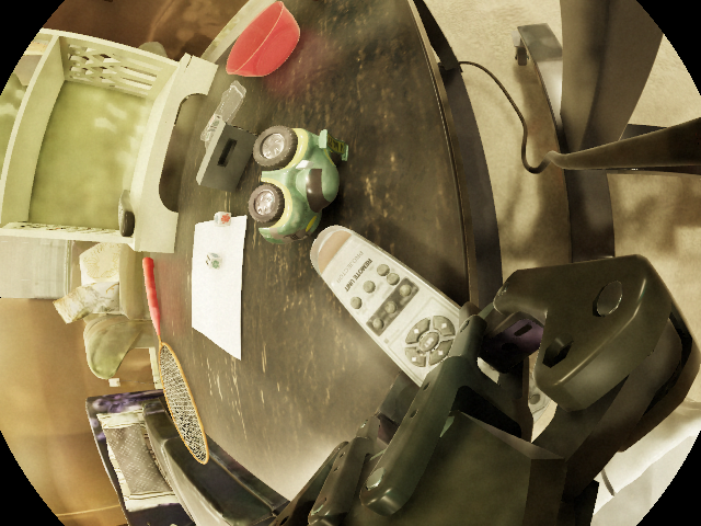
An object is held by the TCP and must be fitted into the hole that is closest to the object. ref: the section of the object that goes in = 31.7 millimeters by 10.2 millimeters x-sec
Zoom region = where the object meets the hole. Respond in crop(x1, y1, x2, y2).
crop(90, 110, 470, 490)
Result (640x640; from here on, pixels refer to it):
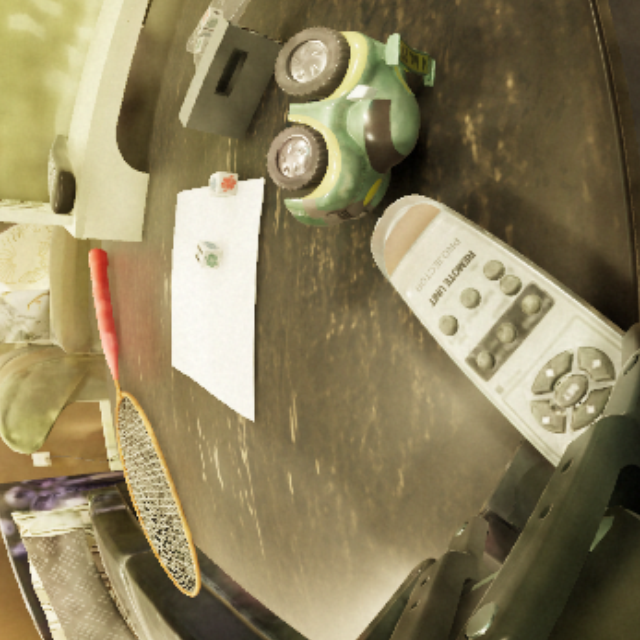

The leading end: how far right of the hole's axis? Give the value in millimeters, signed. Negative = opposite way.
+1.4

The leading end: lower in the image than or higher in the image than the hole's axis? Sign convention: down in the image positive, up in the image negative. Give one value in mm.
+3.4

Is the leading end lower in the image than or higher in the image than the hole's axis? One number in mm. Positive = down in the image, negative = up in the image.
+3.4

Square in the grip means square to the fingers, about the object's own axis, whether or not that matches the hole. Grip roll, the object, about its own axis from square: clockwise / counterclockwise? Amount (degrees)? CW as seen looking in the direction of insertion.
8 deg clockwise

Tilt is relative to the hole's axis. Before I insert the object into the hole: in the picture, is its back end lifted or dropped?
Dropped

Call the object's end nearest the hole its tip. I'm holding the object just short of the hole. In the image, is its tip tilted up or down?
Up

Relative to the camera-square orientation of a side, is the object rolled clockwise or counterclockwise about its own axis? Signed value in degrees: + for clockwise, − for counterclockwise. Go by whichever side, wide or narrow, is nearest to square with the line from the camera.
-13

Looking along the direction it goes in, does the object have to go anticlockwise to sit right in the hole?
Yes

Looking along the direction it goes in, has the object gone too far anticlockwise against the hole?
No

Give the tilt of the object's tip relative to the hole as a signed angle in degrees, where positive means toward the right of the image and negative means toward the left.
-4°

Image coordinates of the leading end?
[388, 217]

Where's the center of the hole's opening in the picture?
[231, 73]

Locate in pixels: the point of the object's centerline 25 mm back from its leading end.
[432, 257]

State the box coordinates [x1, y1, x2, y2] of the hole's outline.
[213, 47, 249, 98]

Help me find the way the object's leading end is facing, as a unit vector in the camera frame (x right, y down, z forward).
[-0.70, -0.61, 0.37]

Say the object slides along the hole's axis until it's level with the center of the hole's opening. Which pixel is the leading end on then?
[234, 76]

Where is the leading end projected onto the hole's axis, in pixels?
[384, 212]

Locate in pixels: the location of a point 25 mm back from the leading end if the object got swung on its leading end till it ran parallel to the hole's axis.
[428, 254]
